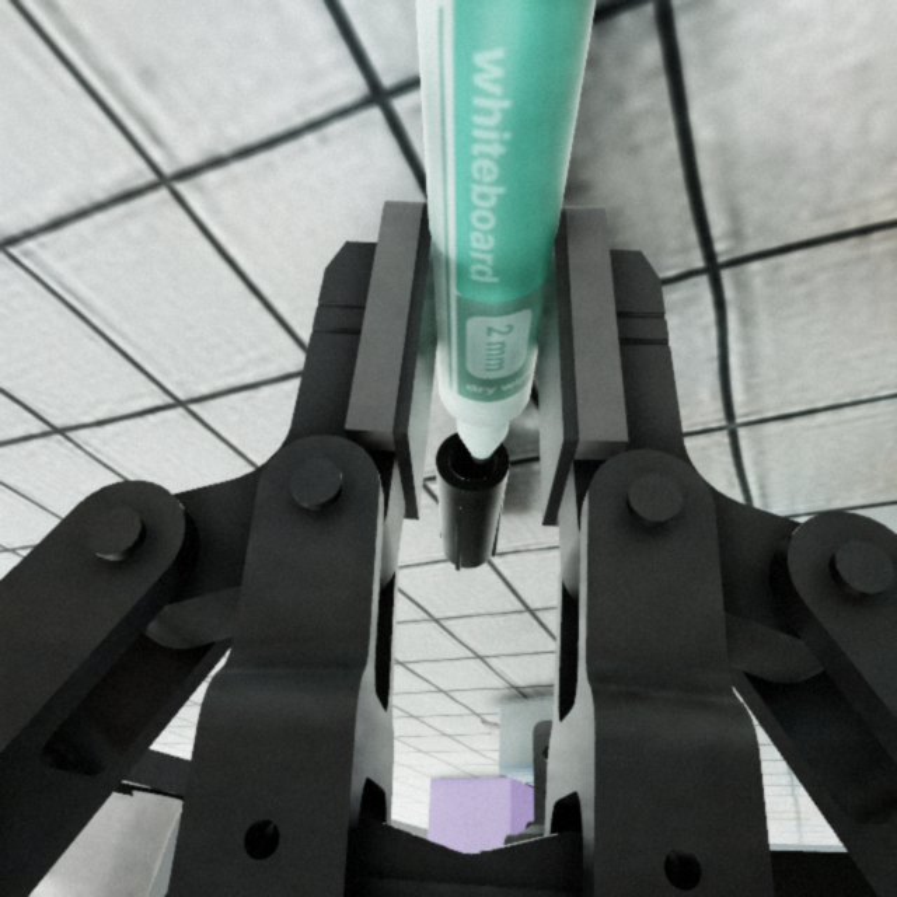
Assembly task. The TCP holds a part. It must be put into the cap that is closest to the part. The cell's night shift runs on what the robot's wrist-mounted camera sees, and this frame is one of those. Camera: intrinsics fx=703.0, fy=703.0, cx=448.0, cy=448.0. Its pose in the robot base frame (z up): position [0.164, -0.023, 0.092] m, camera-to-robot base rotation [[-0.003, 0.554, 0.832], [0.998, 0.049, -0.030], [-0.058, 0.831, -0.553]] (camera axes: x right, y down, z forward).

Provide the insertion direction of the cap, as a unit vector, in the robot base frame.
[1.00, 0.00, 0.00]
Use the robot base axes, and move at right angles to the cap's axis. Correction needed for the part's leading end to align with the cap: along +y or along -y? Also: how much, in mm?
1.7 mm -y
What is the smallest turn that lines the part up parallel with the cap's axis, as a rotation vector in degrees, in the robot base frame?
[0, -7, -1]
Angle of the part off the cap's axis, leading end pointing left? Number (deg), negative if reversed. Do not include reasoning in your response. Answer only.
-0.6
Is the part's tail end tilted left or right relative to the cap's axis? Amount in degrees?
0.6° left
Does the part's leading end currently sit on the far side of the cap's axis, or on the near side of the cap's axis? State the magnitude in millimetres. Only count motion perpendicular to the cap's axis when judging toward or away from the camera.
0.3 mm to the near side
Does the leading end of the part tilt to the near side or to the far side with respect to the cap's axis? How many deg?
7.4° to the far side
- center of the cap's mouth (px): (472, 459)
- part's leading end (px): (481, 455)
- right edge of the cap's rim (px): (496, 460)
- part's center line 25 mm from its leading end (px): (484, 394)
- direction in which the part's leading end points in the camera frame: [0.02, 0.44, 0.90]
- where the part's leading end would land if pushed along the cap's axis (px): (480, 460)
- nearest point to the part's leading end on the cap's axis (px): (473, 453)
